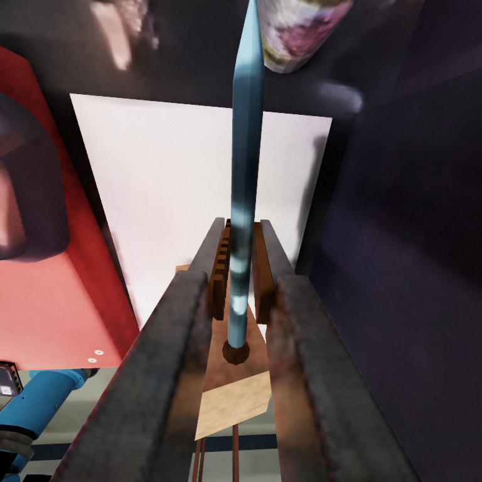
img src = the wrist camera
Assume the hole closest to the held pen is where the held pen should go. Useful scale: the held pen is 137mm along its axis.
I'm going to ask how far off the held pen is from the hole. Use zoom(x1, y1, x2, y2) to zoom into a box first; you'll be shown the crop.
zoom(200, 300, 300, 400)
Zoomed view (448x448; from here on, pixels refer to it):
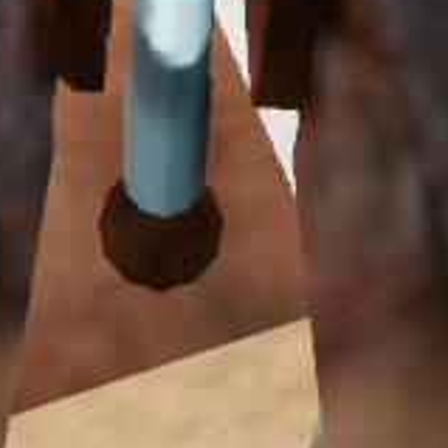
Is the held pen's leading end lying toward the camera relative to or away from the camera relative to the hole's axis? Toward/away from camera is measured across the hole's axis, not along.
away
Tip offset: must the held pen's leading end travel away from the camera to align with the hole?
no
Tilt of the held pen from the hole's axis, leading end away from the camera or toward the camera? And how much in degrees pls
toward, 1°
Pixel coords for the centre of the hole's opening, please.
(161, 221)
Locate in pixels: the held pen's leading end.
(164, 181)
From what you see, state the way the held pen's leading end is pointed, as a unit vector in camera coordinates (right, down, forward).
[-0.04, 0.91, 0.42]
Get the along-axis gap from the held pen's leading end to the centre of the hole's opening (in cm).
0.2 cm
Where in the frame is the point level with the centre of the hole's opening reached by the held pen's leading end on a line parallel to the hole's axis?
(163, 190)
